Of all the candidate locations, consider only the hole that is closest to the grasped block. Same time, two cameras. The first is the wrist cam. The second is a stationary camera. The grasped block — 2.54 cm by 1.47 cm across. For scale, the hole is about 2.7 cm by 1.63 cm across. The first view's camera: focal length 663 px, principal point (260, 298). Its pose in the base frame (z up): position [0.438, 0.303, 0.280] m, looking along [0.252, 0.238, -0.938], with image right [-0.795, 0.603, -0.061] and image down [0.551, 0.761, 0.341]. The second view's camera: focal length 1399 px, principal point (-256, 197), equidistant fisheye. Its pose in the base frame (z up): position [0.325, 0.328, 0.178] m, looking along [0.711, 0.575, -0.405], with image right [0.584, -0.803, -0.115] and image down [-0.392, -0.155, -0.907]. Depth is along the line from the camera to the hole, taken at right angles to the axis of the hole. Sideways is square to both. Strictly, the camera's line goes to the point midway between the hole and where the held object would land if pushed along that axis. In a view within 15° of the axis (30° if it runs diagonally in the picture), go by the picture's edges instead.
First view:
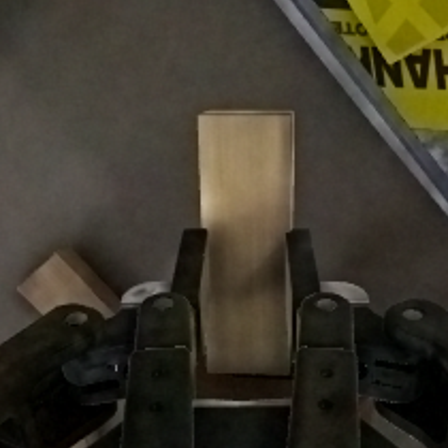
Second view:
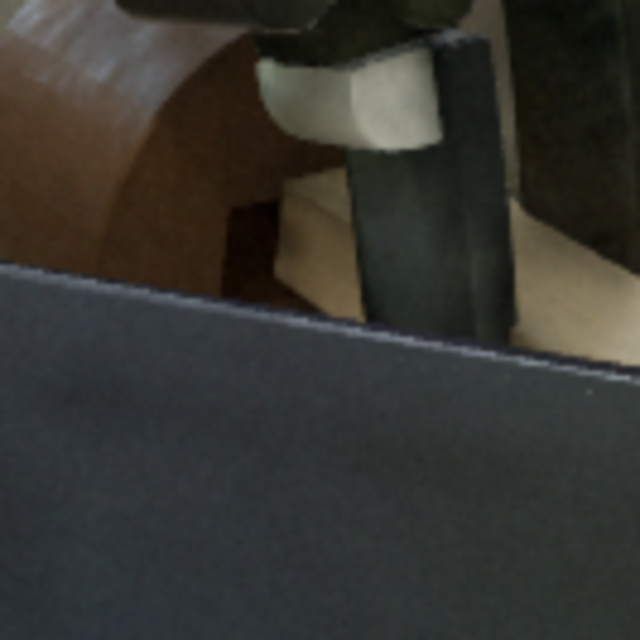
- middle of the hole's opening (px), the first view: (269, 367)
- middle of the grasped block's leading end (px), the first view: (250, 364)
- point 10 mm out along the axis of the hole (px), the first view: (269, 338)
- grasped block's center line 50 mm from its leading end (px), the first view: (248, 207)
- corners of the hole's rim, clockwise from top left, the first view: (232, 354), (312, 359), (309, 381), (223, 375)
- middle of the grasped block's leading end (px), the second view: (347, 211)
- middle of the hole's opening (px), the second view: (299, 246)
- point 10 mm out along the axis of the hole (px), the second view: (342, 274)
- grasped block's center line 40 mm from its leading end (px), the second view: (546, 336)
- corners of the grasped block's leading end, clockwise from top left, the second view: (281, 180), (417, 146), (406, 238), (273, 277)
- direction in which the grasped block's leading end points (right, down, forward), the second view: [-0.30, -0.37, 0.88]
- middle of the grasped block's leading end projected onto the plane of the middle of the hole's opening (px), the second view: (332, 202)
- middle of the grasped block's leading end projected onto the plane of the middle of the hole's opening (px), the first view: (250, 374)
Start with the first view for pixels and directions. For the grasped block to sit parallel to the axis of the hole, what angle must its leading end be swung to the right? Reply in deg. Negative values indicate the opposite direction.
-1
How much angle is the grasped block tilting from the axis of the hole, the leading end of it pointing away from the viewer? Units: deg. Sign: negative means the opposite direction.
-1
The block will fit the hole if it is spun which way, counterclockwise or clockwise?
clockwise
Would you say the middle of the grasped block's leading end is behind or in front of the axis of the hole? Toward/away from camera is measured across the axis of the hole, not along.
in front
